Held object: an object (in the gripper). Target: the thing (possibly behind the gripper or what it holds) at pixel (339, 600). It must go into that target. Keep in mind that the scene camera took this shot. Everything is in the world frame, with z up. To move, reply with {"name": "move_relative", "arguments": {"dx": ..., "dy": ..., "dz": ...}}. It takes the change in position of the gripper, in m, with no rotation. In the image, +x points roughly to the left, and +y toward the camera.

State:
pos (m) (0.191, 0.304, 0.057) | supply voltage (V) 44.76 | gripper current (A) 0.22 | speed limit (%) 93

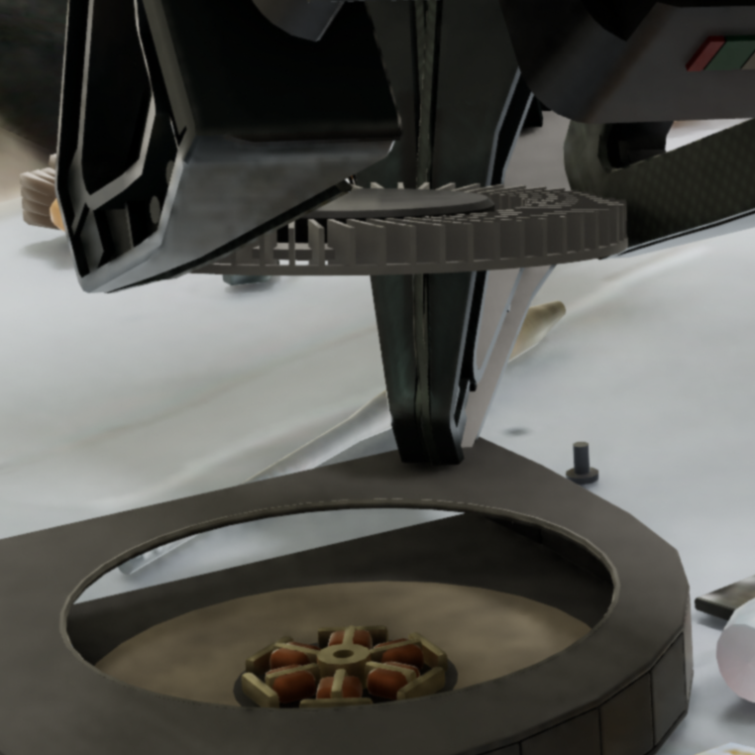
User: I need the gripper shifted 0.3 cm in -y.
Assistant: {"name": "move_relative", "arguments": {"dx": 0.000, "dy": -0.003, "dz": 0.000}}
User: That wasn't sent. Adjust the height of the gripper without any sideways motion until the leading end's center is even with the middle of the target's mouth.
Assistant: {"name": "move_relative", "arguments": {"dx": 0.000, "dy": 0.000, "dz": -0.041}}
